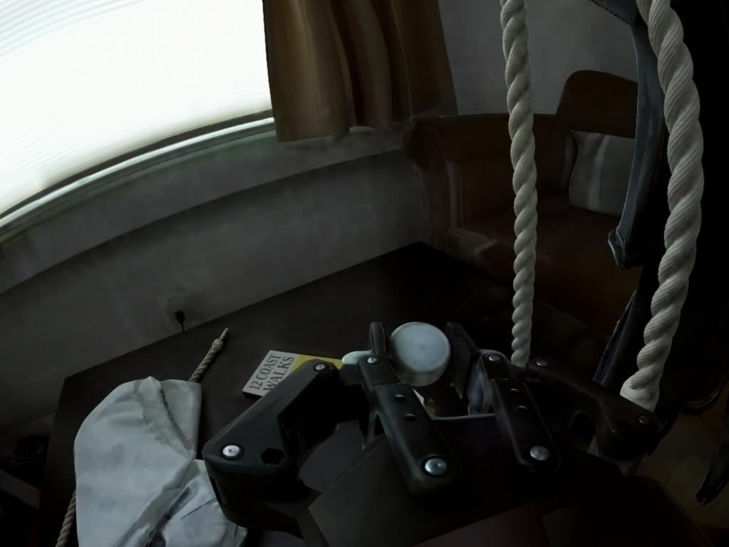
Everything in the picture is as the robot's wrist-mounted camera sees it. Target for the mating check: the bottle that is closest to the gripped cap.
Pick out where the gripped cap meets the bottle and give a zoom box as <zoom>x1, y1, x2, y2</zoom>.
<zoom>350, 310, 480, 440</zoom>
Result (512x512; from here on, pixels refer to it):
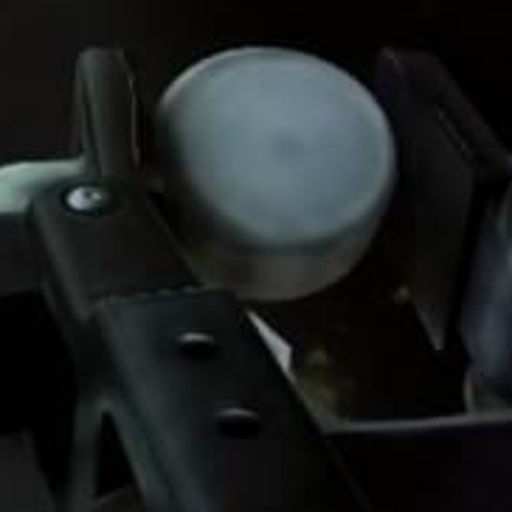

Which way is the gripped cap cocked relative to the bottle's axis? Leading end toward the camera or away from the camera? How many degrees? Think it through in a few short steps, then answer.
Leading end at (259, 195)
10 mm back along its center line: (272, 151)
If it were straight, that would be at (256, 134)
The difference has a component of 15.2 px toward the camera
At about 5.61 px/mm, that's 15.2 / 5.61 = 2.7 mm
Its rear end leans asin(2.7 / 10) = 16° that way, so its leading end points away from the camera
=> away, 16°

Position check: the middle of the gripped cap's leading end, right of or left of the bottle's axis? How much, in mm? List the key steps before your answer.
Leading end at (259, 195), bottle at (206, 368)
Gap along the axis ≈ 34.8 mm
Pushed straight on, it lands at (269, 371)
Its miss has a component of 62.1 px right
Scale that way ≈ 7.19 px/mm
Offset = 62.1 / 7.19 = 8.6 mm
=> right, 8.6 mm

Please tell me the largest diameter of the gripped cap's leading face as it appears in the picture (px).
240 px

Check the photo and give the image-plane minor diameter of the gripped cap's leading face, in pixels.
201 px

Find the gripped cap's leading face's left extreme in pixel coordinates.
(139, 195)

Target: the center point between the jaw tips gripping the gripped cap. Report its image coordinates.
(253, 119)

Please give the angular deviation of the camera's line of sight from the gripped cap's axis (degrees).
32°

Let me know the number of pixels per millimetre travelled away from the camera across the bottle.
5.4

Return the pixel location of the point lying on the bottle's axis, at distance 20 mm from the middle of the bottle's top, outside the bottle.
(197, 273)
